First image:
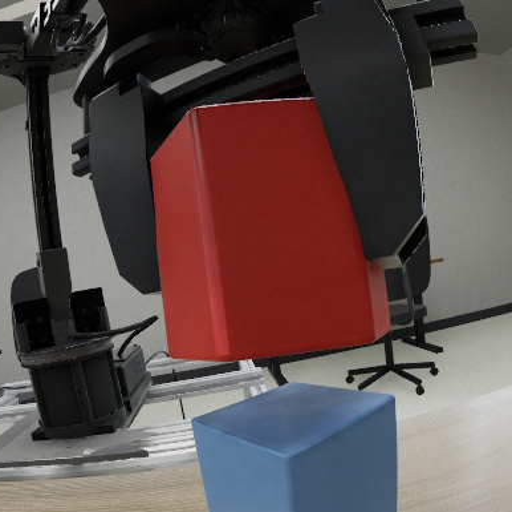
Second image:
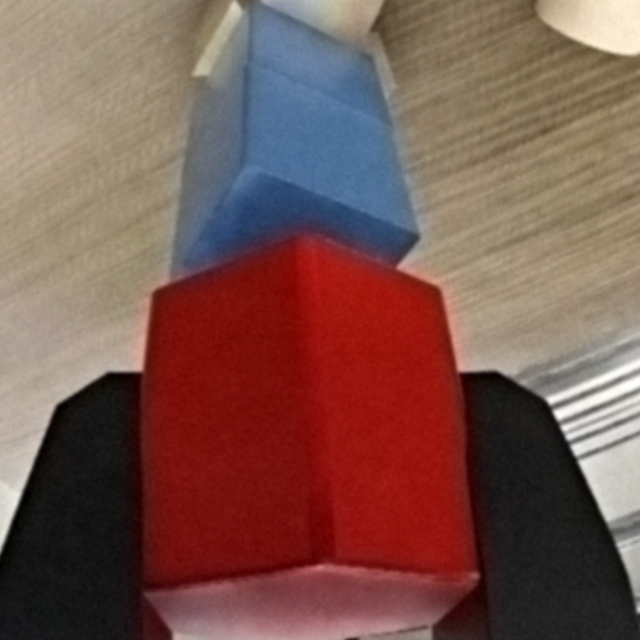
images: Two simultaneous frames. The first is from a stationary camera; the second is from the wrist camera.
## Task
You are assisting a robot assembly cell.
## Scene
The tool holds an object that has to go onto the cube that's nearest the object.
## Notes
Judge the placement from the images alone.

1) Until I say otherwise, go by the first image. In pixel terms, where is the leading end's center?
(282, 346)

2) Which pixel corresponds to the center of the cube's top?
(290, 407)

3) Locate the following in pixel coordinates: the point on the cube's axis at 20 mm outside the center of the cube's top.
(274, 305)

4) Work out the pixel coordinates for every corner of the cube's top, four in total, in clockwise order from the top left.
(187, 417), (292, 378), (398, 392), (286, 456)

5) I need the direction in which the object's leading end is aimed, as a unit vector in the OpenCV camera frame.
[0.12, 0.99, -0.02]

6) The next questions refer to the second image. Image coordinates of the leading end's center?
(296, 335)

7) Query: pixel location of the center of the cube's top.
(290, 269)

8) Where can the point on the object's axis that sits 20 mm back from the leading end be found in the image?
(301, 461)

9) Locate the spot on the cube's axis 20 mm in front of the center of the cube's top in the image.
(295, 371)

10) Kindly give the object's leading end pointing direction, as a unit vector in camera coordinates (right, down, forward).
[-0.01, -0.74, 0.67]

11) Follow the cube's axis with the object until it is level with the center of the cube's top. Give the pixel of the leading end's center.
(293, 277)

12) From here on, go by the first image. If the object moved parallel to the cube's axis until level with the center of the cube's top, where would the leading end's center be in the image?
(291, 404)

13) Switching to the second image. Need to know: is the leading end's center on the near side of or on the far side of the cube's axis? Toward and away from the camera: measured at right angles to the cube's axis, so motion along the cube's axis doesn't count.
far side

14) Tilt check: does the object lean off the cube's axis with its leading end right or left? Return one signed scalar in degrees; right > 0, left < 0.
0

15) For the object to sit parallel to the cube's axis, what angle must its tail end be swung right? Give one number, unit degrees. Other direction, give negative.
0

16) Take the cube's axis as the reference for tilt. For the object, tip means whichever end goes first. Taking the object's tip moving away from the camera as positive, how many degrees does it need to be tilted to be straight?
7°

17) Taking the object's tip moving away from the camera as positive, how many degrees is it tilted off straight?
-7°

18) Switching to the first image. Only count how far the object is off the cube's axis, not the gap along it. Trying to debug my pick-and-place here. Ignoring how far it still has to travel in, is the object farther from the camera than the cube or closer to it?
Farther

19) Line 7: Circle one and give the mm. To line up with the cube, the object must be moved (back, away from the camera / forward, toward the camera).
Forward, toward the camera, 1.9 mm
